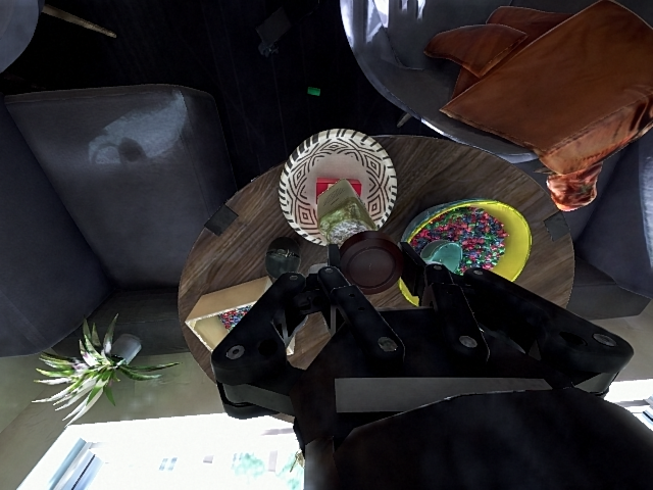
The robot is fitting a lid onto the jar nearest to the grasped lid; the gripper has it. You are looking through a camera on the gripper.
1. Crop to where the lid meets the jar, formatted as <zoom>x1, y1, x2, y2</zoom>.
<zoom>300, 190, 440, 330</zoom>
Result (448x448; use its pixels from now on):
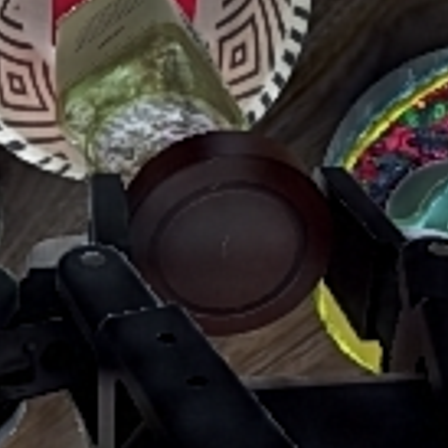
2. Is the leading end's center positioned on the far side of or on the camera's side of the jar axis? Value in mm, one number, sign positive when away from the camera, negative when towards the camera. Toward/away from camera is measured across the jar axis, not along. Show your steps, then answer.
Leading end at [217, 221], jar at [162, 163]
Gap along the axis ≈ 26.7 mm
Pushed straight on, it lands at [197, 166]
Its miss has a component of 12.7 px away from the camera
Scale that way ≈ 3.47 px/mm
Offset = 12.7 / 3.47 = 3.7 mm
Final answer: 3.7
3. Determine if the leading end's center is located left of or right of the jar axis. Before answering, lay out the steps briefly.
Leading end at [217, 221], jar at [162, 163]
Gap along the axis ≈ 26.7 mm
Pushed straight on, it lands at [197, 166]
Its miss has a component of 32.5 px right
Scale that way ≈ 3.99 px/mm
Offset = 32.5 / 3.99 = 8.1 mm
Final answer: Right
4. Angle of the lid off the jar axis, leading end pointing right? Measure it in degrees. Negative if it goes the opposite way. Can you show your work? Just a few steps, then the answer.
Leading end at [217, 221]
10 mm back along its center line: [225, 246]
If it were straight, that would be at [225, 247]
The difference has a component of 0.0 px left
At about 4.82 px/mm, that's 0.0 / 4.82 = 0.0 mm
Its tail end leans asin(0.0 / 10) = 0° that way
Final answer: 0
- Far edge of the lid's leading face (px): [239, 299]
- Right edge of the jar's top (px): [237, 140]
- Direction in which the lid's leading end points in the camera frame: [-0.03, -0.47, 0.88]
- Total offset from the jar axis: 8.9 mm
